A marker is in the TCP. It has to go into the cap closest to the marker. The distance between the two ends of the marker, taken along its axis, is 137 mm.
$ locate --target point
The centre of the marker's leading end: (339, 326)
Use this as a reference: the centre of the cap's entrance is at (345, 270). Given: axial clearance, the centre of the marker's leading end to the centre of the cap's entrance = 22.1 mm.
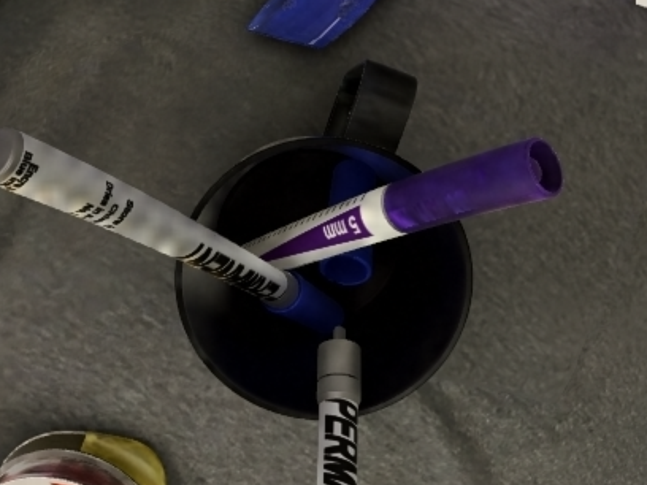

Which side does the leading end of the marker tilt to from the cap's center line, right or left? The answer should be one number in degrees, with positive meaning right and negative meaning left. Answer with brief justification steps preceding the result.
Leading end at (339, 326)
30 mm back along its center line: (338, 416)
If it were straight, that would be at (329, 414)
The difference has a component of 9.0 px right
At about 3.47 px/mm, that's 9.0 / 3.47 = 2.6 mm
Its back end leans asin(2.6 / 30) = 5° that way, so its leading end points left
Answer: -5
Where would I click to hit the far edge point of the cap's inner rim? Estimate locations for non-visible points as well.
(344, 283)
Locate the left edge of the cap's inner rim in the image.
(323, 268)
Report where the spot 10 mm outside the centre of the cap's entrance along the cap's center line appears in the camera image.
(343, 295)
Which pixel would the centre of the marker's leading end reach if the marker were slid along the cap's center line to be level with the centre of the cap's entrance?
(345, 270)
